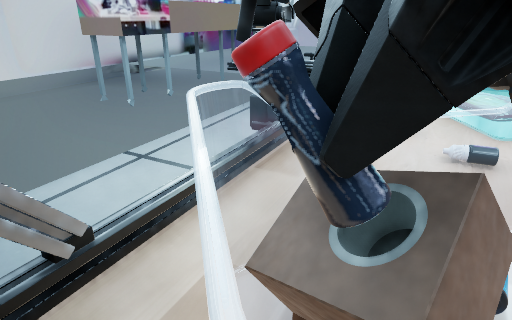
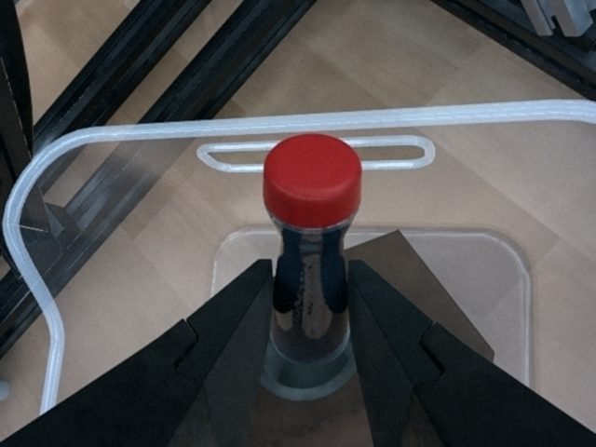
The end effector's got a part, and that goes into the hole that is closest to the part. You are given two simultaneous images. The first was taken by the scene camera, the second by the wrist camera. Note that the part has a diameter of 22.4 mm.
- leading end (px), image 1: (359, 206)
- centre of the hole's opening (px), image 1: (374, 221)
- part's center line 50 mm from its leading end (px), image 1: (278, 75)
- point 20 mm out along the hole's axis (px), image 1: (345, 181)
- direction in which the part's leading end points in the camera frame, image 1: [0.55, 0.80, 0.24]
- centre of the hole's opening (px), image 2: (305, 345)
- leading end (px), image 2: (309, 330)
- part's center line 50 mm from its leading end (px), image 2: (311, 210)
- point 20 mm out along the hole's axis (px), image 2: (292, 303)
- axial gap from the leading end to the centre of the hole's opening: 7.0 mm
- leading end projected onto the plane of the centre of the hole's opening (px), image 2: (313, 343)
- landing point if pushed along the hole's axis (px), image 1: (368, 219)
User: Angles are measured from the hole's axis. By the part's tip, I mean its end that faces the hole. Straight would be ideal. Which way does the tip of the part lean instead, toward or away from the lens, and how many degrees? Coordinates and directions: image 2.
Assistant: Away from the lens, 9.6°
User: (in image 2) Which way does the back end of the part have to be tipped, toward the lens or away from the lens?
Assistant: Away from the lens
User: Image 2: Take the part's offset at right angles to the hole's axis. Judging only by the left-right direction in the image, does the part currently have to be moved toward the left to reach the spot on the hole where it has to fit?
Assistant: Yes
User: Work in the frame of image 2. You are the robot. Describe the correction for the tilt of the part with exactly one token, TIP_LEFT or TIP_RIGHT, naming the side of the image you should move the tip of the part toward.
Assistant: TIP_RIGHT
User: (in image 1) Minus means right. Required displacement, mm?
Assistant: -1.0 mm
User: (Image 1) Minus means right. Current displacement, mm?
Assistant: 1.0 mm
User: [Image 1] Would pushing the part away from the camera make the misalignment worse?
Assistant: Yes
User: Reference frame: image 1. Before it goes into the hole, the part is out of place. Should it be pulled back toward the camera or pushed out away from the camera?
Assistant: Pulled back
